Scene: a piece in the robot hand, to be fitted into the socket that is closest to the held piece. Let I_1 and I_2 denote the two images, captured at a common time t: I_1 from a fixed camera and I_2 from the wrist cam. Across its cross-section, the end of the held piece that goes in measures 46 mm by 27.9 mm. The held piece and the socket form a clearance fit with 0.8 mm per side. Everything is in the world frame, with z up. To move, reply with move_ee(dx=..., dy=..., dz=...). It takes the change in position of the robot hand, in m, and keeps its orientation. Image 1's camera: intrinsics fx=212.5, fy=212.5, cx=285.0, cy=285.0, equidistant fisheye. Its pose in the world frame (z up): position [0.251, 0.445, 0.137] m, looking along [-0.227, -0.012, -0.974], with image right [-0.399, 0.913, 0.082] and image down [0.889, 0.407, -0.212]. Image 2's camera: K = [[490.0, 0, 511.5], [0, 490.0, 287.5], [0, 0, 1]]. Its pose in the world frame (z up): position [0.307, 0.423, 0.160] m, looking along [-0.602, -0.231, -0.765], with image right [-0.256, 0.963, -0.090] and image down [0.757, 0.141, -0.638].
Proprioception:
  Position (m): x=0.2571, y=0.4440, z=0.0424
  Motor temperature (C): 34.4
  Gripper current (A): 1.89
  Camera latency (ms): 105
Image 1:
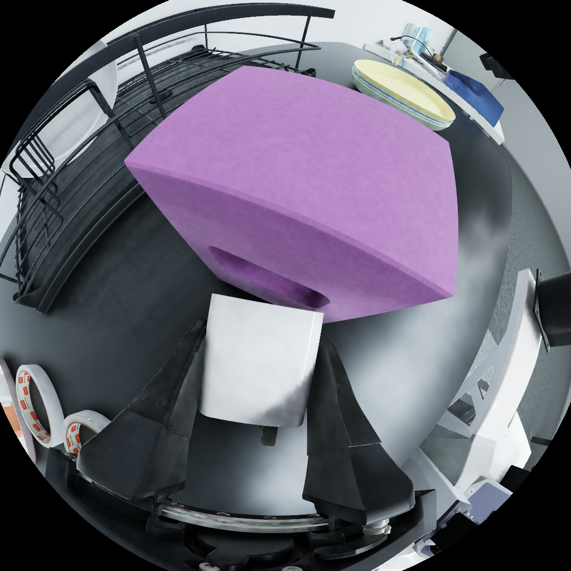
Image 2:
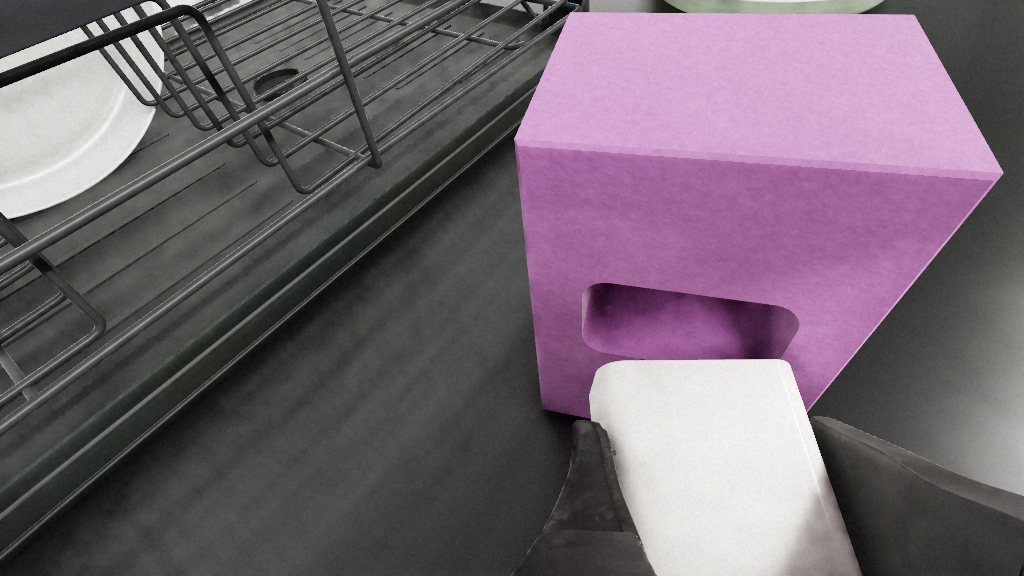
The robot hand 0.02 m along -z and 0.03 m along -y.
move_ee(dx=0.0000, dy=-0.0300, dz=-0.0200)
